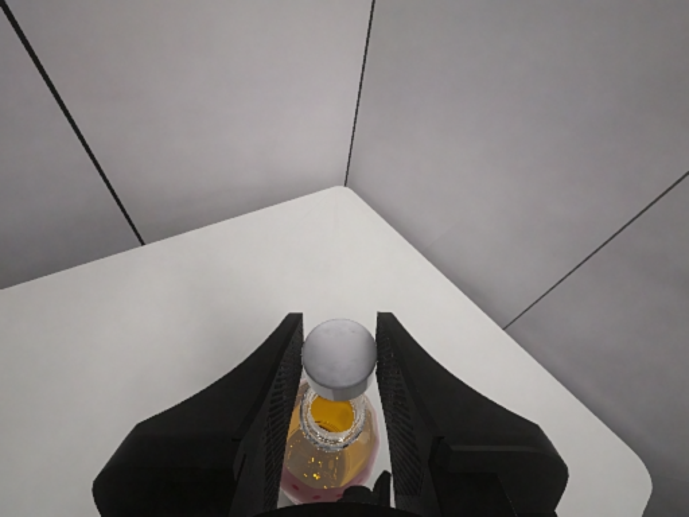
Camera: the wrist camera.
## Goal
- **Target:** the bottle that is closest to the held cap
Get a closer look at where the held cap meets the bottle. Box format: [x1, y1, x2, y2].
[250, 297, 470, 517]
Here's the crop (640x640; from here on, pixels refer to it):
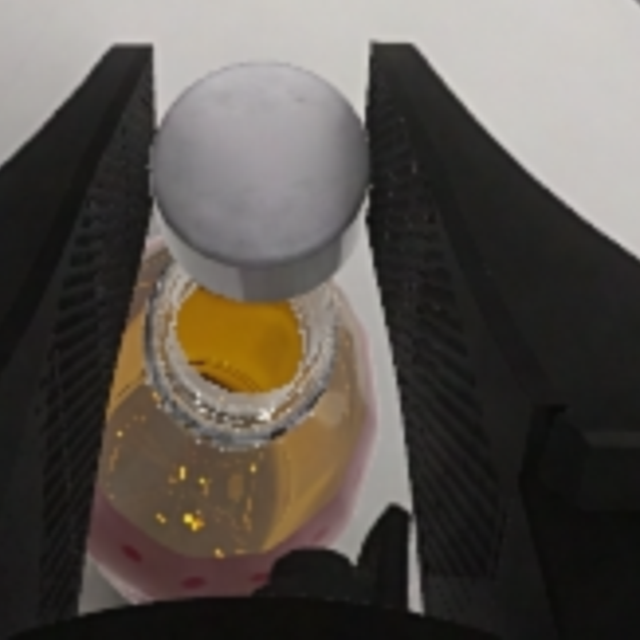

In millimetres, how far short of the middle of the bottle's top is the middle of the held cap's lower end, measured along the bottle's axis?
7.6 mm

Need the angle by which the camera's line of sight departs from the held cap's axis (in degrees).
26°

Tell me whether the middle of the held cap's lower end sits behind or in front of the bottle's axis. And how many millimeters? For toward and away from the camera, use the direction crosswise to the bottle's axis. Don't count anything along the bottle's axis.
Behind, 11.9 mm

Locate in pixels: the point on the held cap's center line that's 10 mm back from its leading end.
(260, 160)

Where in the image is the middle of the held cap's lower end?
(262, 195)

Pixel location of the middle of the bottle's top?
(250, 301)

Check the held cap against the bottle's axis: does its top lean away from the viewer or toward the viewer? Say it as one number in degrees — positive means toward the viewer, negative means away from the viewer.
-3

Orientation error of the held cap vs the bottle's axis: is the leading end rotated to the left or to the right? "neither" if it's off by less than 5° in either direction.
Right

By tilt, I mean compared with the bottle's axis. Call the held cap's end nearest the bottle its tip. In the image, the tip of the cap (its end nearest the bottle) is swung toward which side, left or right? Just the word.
right

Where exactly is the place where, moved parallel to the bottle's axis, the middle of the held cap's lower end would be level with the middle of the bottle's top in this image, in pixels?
(256, 213)

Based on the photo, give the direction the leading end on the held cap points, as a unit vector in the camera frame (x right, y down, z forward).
[0.01, 0.73, 0.69]

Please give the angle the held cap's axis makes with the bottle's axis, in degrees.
10°
